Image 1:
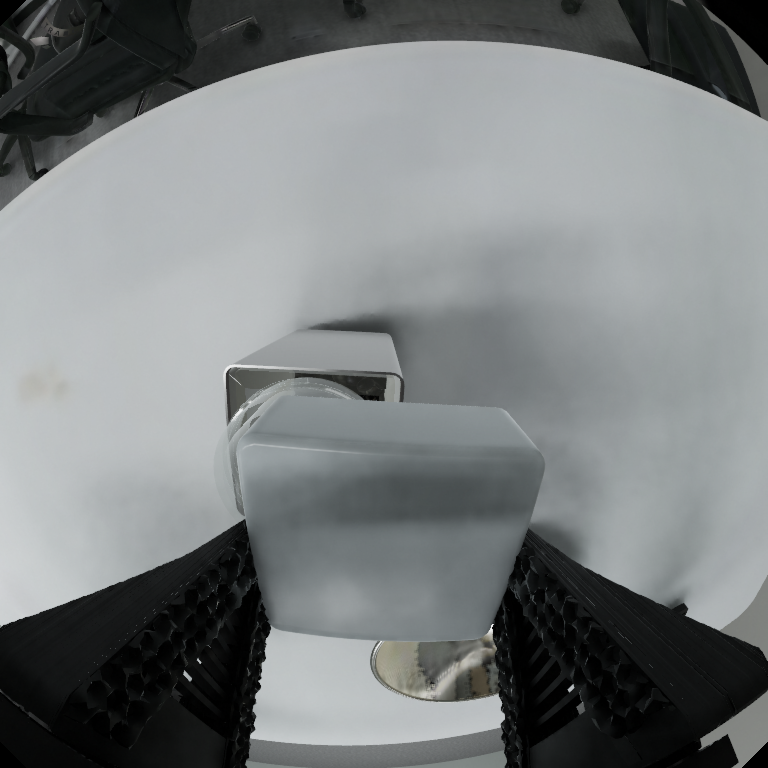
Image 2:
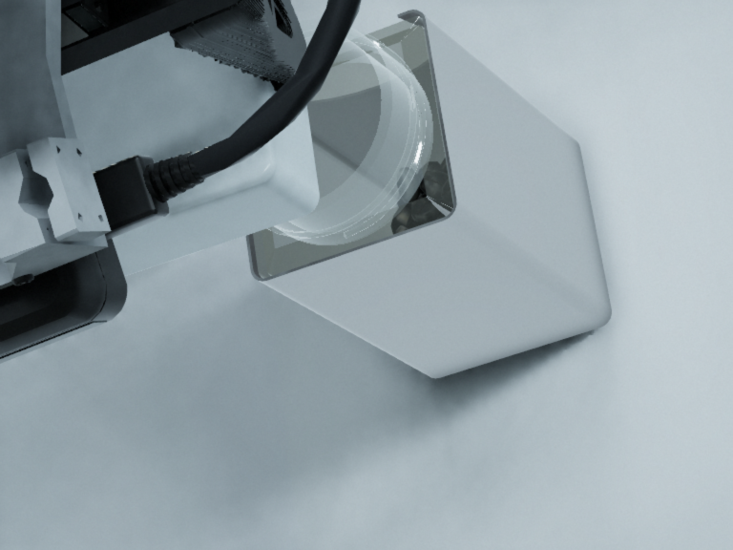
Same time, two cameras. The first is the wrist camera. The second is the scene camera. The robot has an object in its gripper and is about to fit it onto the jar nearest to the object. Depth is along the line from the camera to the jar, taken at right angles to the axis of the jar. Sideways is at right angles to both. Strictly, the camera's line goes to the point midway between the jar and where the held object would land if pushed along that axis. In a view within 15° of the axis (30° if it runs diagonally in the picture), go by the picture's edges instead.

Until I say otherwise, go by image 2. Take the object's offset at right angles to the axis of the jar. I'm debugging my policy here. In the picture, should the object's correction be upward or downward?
Upward
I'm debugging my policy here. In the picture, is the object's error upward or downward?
Downward
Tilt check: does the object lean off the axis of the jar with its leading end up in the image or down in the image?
down
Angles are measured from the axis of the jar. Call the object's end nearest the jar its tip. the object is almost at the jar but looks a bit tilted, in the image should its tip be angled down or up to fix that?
its tip should be angled up.
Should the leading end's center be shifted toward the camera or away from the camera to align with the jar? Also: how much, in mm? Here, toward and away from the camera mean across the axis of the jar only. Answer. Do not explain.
toward, 17.4 mm
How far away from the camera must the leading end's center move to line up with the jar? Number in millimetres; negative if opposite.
-17.4
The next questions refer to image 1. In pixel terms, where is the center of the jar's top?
(298, 486)
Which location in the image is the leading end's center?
(385, 505)
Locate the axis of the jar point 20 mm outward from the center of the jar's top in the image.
(282, 529)
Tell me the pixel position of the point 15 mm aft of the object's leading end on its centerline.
(385, 542)
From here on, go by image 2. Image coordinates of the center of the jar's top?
(298, 118)
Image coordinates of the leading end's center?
(201, 138)
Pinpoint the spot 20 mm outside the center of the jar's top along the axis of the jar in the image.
(258, 90)
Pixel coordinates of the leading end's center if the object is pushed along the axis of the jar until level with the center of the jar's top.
(212, 145)
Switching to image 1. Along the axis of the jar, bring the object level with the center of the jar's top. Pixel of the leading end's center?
(385, 495)
